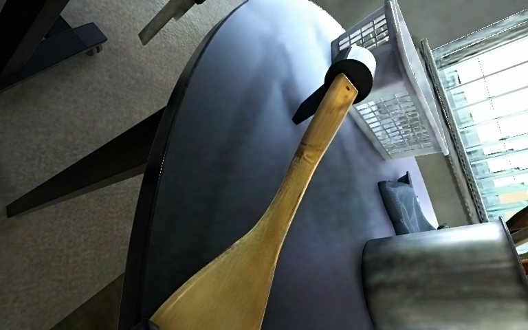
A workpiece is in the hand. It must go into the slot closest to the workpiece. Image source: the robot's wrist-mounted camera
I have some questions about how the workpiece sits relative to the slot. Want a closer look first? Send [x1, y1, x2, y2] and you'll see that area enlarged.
[300, 50, 400, 150]
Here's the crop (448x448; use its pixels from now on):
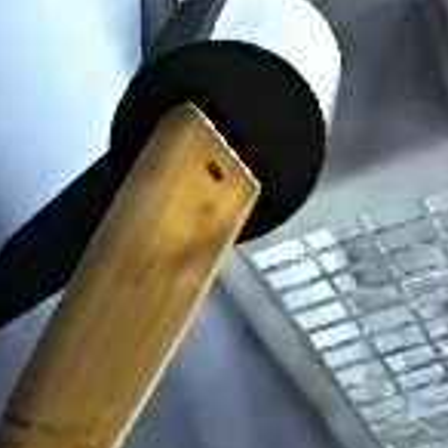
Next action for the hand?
Swing the workpiece's tail end 4 deg right and 10 deg to the near side, pivoting on its leading end. Then push it straight in.
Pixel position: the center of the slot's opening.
x=214, y=148
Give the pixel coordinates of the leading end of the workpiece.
x=213, y=150
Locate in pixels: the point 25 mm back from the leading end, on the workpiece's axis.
x=182, y=210
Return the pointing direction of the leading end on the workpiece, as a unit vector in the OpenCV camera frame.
[0.43, -0.66, 0.62]
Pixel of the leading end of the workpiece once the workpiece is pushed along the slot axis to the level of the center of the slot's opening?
x=213, y=148
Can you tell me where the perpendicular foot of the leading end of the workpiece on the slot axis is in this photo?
x=213, y=150
